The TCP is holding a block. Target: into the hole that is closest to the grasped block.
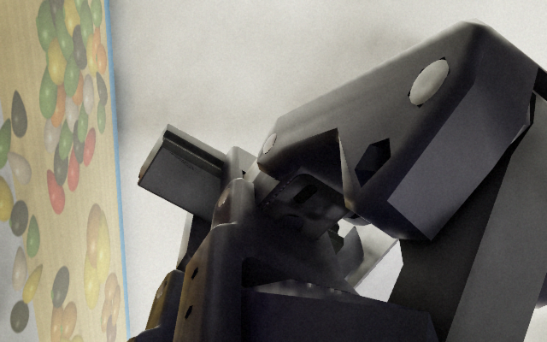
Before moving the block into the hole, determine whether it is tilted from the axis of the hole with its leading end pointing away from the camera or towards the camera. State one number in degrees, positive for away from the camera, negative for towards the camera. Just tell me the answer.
8.5
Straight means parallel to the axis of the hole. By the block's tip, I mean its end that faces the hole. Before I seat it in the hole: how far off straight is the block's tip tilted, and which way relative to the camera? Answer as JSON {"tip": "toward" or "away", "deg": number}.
{"tip": "away", "deg": 8.5}
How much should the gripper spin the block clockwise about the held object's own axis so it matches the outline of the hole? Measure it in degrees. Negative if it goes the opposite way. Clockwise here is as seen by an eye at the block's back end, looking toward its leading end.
-0.4
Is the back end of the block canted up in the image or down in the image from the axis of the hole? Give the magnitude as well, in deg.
down, 3.5°
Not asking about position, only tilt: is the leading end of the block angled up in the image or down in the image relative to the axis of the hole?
up
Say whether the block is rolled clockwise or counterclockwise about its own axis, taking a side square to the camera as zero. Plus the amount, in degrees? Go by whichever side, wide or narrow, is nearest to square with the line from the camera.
clockwise, 24.9°
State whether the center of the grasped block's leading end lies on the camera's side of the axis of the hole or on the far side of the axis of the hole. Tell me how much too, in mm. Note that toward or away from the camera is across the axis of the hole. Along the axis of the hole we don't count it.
far side, 9.3 mm
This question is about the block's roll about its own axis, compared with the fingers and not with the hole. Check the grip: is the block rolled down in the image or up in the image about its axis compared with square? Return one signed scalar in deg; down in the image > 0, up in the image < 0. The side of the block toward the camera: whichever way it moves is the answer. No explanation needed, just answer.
1.8
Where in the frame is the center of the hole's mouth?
(340,263)
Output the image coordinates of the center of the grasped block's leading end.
(325,246)
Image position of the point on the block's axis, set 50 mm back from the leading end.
(202,183)
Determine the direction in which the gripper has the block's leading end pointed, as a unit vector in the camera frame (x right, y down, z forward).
[0.82, 0.46, 0.35]
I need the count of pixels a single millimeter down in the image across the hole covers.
3.0
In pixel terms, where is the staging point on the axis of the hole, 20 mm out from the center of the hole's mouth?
(292,233)
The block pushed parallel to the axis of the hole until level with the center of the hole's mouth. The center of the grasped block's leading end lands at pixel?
(334,251)
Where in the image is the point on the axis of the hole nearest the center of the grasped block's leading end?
(331,257)
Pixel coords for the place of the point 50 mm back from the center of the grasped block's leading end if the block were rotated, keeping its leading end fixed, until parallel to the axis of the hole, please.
(204,173)
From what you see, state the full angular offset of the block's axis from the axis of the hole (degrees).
9.2°
